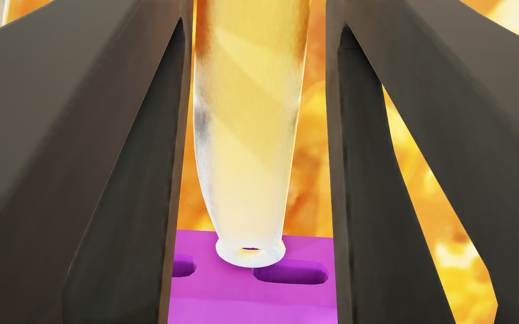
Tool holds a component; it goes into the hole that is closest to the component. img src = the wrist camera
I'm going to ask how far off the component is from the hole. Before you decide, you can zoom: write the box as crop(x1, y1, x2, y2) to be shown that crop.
crop(80, 14, 390, 324)
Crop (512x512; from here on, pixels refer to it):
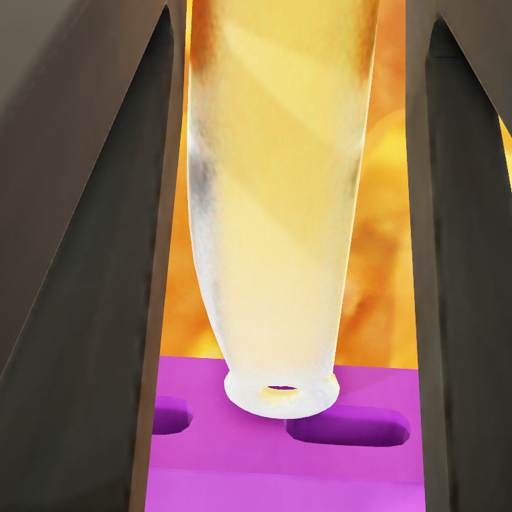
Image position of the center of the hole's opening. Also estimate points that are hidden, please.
[347, 424]
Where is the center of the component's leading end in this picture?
[281, 412]
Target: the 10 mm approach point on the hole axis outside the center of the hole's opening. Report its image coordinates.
[351, 394]
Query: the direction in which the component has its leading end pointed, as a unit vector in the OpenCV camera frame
[-0.02, 0.63, 0.77]
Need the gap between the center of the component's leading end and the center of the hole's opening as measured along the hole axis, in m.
0.003 m
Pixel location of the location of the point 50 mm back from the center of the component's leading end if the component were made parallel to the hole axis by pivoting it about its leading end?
[289, 216]
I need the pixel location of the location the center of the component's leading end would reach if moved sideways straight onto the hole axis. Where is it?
[348, 415]
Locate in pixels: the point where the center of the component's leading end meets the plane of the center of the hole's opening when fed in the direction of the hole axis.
[281, 422]
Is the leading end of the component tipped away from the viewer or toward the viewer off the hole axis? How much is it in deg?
Away, 11.5 deg
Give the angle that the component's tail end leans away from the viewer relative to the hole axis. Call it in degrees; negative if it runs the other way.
-11.5
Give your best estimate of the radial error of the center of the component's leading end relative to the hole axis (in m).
0.014 m
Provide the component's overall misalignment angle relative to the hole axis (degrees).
11.5 deg
